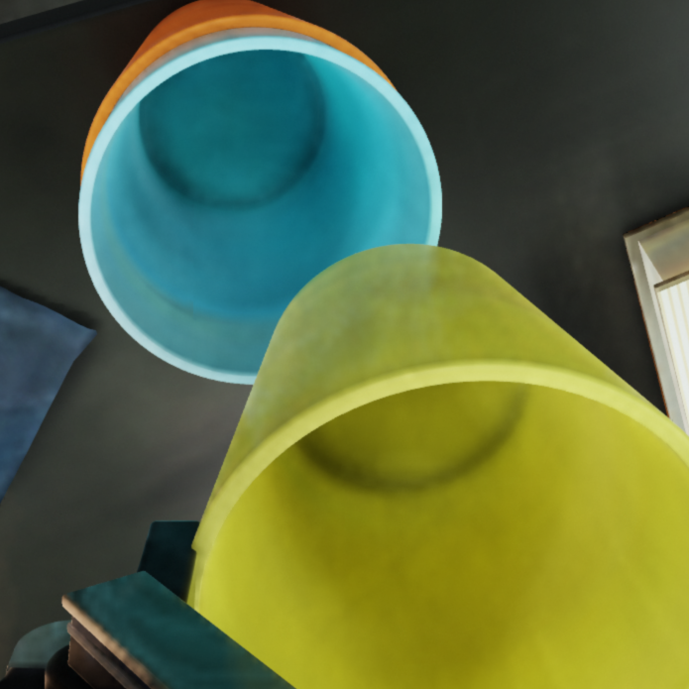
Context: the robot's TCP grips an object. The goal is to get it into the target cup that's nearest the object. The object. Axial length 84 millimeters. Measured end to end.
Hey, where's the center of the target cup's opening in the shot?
(264, 226)
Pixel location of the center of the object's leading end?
(401, 372)
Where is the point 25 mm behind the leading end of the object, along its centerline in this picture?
(415, 428)
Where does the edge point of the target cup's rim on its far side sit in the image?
(319, 365)
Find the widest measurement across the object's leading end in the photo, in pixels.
272
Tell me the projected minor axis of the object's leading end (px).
244
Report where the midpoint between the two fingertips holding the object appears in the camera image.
(443, 568)
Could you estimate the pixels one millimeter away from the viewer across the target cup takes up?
4.4
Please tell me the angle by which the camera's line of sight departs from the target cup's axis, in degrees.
22
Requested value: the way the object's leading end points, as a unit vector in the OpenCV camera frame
[-0.03, -0.47, 0.88]
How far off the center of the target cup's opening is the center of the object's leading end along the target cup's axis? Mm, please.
31 mm
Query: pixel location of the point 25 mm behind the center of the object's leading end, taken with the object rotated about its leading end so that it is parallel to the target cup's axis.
(429, 436)
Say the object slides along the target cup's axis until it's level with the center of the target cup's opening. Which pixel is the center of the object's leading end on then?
(373, 307)
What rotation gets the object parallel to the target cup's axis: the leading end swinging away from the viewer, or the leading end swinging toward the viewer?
toward
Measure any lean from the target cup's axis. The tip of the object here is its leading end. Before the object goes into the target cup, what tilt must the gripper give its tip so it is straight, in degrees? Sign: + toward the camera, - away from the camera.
+6°
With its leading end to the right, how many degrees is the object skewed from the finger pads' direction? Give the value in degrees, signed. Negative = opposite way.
0
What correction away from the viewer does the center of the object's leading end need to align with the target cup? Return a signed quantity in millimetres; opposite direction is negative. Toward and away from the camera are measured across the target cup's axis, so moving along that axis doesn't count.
-28
